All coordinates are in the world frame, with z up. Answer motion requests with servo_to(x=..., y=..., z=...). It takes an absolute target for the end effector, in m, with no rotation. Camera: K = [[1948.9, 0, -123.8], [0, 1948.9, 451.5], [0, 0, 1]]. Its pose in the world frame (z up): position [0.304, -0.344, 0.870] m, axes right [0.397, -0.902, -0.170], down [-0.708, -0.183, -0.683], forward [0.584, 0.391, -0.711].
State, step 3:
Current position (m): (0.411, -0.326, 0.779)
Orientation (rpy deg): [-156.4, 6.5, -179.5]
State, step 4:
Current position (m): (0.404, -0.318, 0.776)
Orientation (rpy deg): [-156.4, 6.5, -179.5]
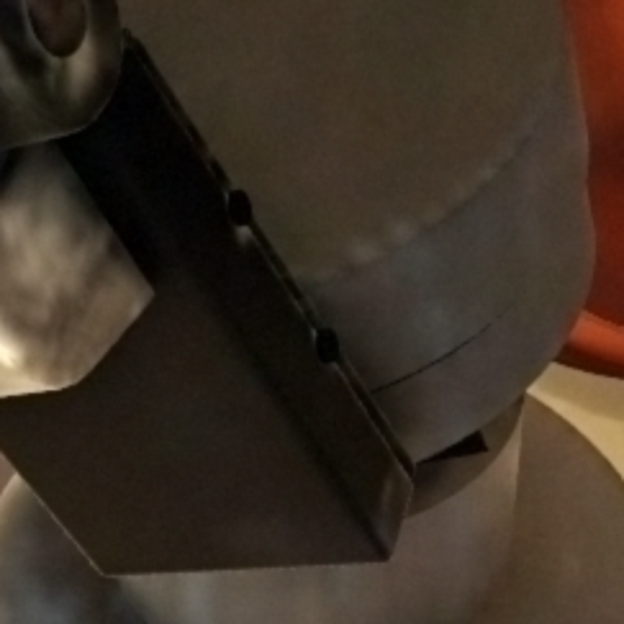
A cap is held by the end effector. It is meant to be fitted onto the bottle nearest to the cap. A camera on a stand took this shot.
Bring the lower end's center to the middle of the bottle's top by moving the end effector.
servo_to(x=0.403, y=-0.318, z=0.767)
